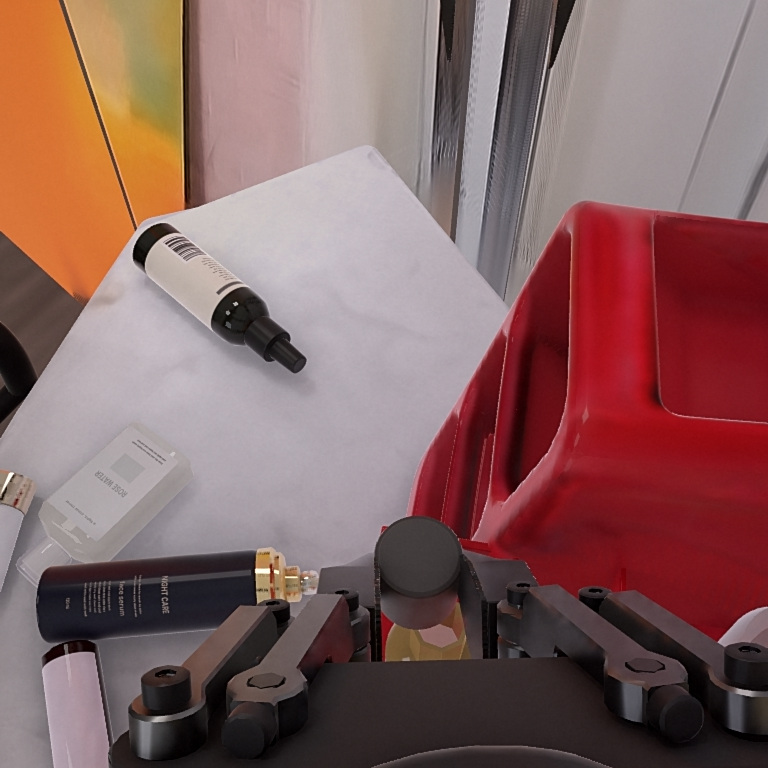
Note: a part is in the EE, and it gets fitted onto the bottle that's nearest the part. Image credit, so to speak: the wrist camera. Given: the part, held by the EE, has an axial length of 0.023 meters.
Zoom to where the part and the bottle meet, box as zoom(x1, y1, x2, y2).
zoom(320, 500, 510, 690)
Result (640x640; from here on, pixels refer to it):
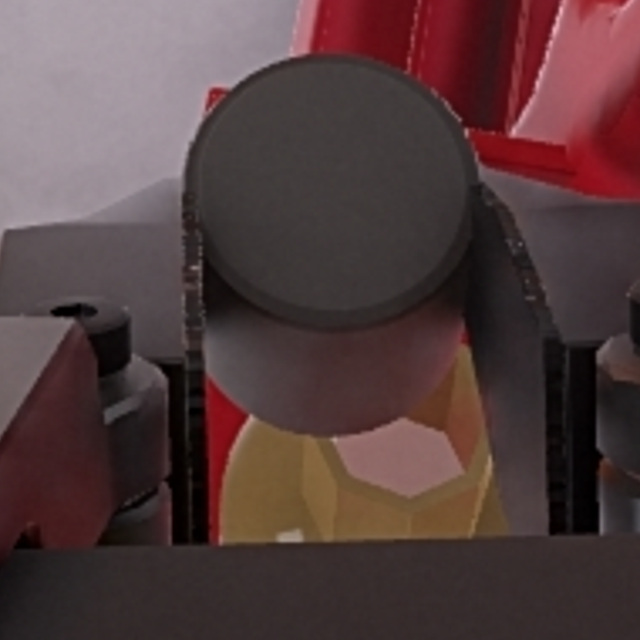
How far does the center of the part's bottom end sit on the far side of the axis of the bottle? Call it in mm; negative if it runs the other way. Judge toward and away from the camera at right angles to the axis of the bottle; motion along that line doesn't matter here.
-4.4
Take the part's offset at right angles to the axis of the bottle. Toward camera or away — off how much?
4.4 mm toward the camera.
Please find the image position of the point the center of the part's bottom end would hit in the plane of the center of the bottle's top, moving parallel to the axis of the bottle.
(314, 455)
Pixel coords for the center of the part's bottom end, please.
(325, 305)
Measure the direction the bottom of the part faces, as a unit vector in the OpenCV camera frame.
[0.01, 0.58, 0.82]
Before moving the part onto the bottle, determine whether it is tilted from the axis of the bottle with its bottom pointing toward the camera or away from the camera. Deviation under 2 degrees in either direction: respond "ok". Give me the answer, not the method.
ok
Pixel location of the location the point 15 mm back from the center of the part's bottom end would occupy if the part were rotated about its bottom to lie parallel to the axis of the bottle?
(330, 229)
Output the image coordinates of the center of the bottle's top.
(403, 417)
